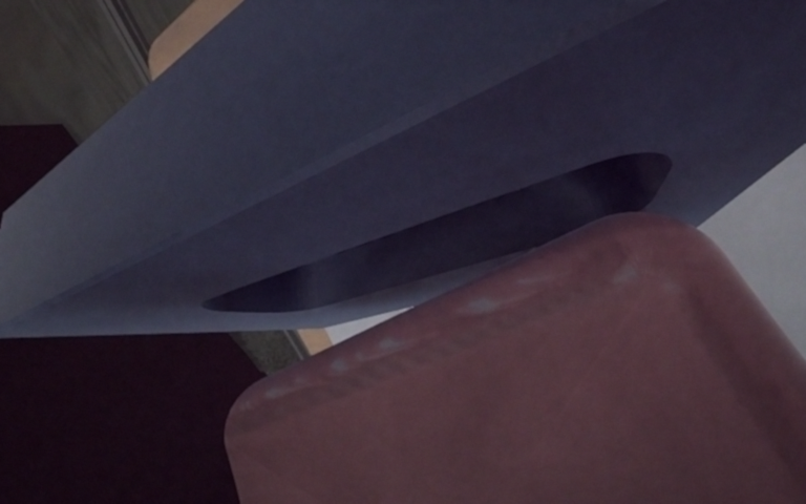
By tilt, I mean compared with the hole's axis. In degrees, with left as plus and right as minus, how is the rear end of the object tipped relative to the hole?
-12°
